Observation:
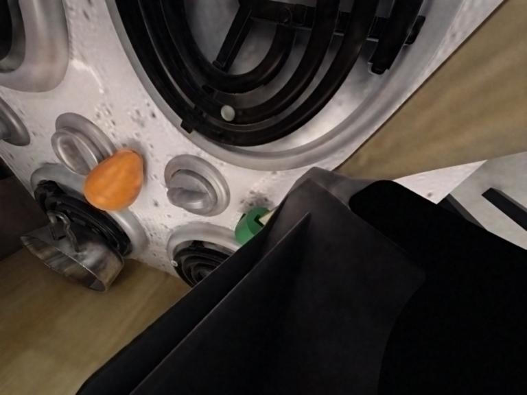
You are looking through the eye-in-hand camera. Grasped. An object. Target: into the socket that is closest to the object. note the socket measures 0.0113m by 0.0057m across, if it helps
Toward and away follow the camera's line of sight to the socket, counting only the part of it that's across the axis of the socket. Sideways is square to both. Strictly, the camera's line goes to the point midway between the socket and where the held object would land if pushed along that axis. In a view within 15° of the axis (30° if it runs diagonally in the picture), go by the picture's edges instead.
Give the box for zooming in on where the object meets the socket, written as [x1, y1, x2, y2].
[200, 180, 300, 280]
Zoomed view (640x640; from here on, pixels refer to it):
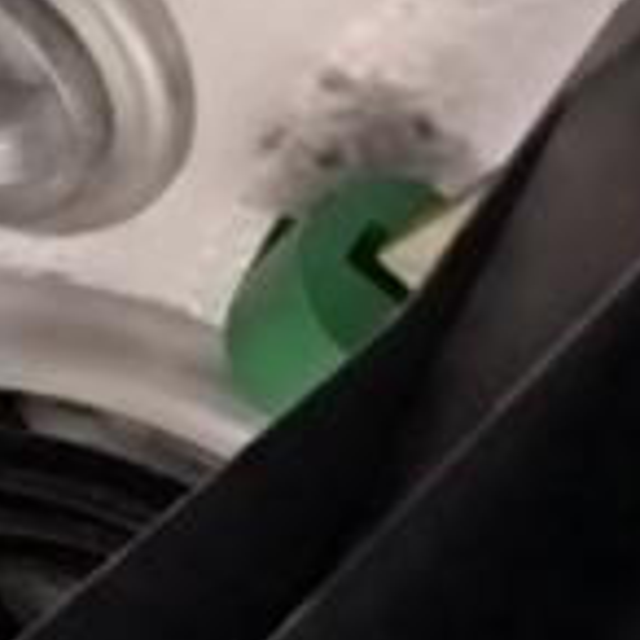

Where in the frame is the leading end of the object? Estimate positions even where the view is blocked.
(410,271)

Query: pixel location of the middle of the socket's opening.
(401,273)

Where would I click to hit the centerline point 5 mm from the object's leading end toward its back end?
(430,261)

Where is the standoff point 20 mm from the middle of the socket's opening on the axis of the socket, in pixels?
(501,199)

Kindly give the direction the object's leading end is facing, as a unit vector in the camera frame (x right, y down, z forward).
[-0.37, 0.32, 0.87]

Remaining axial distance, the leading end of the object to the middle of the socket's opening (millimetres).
1.4 mm

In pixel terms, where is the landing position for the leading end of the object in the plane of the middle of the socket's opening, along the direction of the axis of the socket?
(404,276)

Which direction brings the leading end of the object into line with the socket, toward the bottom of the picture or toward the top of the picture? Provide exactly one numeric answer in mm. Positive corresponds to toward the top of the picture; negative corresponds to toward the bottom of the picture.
+0.4

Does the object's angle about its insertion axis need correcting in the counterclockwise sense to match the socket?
Yes.

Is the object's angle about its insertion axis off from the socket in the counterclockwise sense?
No.

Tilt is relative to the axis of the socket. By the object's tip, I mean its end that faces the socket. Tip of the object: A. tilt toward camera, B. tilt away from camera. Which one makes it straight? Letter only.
A

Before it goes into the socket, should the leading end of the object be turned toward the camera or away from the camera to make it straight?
toward
